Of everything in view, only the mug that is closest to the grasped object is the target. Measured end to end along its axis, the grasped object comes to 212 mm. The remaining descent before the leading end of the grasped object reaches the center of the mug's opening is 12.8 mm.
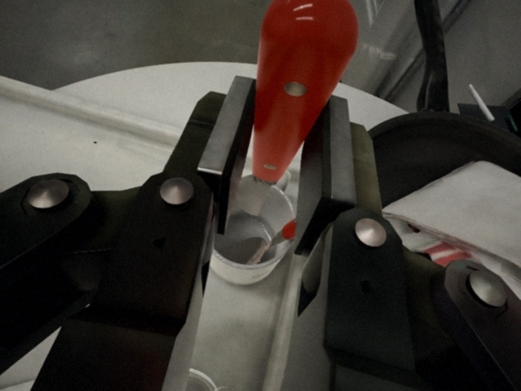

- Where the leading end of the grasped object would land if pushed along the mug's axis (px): (250, 219)
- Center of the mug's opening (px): (249, 219)

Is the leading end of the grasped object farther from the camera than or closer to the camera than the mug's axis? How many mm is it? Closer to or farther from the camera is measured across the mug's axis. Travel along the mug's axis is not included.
1 mm farther

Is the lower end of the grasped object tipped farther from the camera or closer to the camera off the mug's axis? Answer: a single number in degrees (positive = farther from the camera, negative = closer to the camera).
+11

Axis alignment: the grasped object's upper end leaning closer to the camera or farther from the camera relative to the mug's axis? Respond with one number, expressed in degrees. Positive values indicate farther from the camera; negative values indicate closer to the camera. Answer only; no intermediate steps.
-11
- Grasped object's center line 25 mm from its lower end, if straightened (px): (253, 202)
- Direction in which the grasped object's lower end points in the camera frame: [-0.07, 0.22, 0.97]
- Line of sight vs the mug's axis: 19 degrees
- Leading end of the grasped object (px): (251, 214)
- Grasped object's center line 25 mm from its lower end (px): (252, 208)
